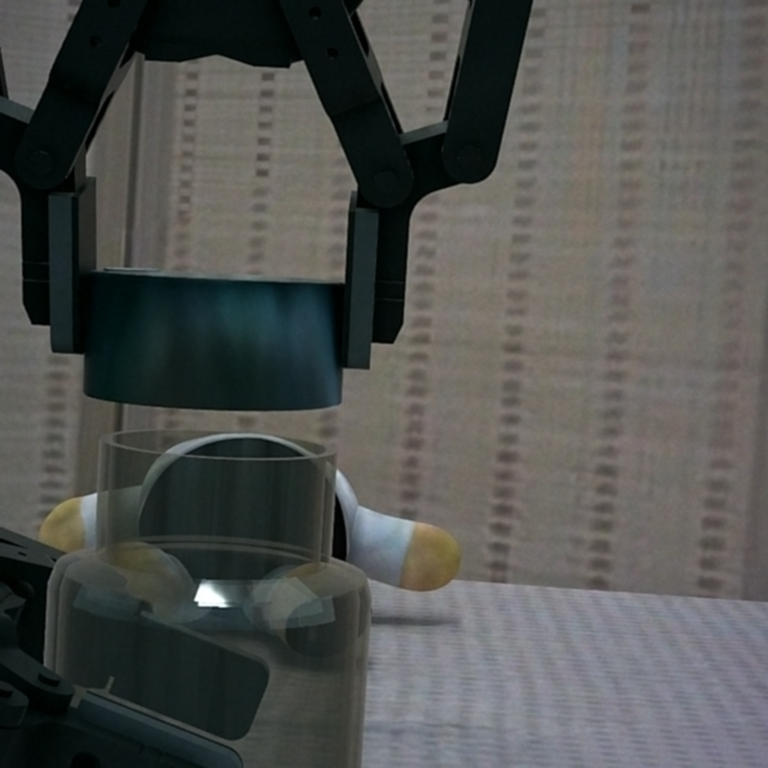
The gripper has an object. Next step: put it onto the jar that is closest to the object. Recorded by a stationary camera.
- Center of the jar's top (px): (219, 443)
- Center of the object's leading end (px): (213, 397)
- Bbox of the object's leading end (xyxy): [82, 385, 341, 411]
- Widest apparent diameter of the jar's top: 239 px
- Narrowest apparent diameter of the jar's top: 29 px
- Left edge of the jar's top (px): (99, 436)
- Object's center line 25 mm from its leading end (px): (217, 289)
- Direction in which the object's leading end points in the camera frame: [-0.05, 1.00, 0.08]
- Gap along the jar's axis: 11 mm
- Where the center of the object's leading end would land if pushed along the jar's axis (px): (210, 443)
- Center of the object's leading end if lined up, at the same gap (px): (222, 397)
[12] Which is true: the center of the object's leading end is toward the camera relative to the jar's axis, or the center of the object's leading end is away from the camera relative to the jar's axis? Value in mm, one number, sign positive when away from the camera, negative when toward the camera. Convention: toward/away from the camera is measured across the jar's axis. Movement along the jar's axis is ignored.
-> -1
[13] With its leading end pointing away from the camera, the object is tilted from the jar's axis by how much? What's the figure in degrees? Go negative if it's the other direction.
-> 0
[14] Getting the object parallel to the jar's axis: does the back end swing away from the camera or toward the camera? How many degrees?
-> 0 deg
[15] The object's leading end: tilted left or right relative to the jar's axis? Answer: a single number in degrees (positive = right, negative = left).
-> 1
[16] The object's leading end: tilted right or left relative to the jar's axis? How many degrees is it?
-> Right, 1 deg
